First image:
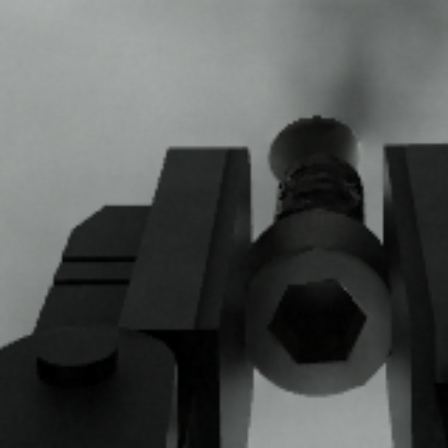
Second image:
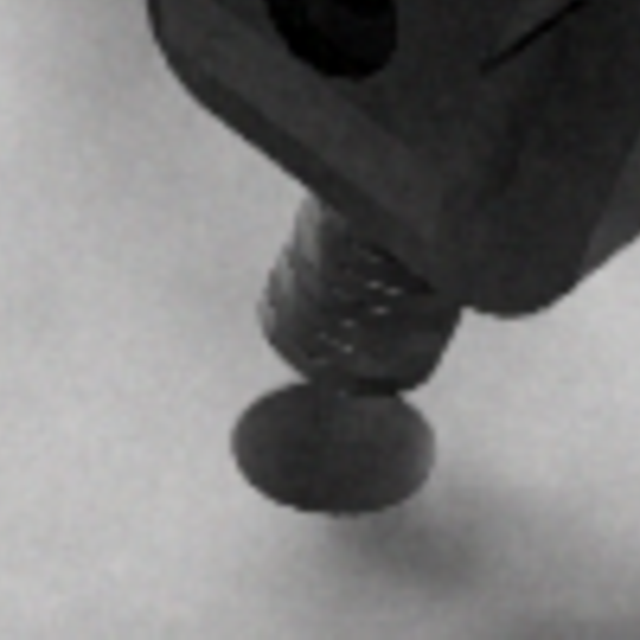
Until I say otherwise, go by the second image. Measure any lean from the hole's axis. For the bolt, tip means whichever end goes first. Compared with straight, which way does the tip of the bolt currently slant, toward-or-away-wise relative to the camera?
Away from the camera
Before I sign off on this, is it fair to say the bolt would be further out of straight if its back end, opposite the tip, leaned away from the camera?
No
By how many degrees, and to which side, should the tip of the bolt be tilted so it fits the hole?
16° to the right
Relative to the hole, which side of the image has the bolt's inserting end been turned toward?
Left
